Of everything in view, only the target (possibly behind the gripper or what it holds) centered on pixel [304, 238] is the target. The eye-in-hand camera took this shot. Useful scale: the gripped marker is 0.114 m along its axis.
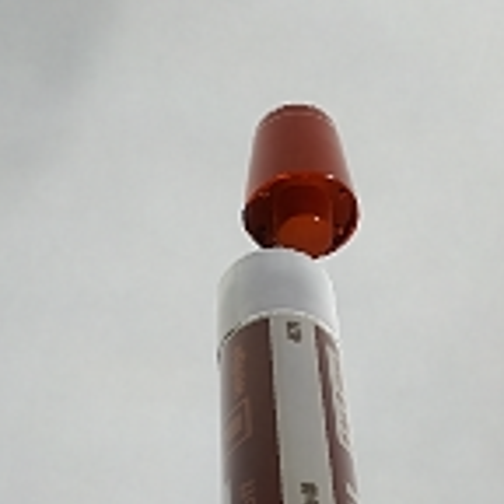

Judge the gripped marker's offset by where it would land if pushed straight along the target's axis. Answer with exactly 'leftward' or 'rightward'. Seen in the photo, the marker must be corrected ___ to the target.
rightward
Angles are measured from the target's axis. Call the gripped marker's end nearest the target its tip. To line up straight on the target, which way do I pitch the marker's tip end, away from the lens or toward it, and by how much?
Toward the lens, 6°
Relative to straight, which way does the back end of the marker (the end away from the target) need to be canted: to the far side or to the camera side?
Far side
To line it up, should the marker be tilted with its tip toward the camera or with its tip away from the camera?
Tilt it 6° with its tip toward the camera.
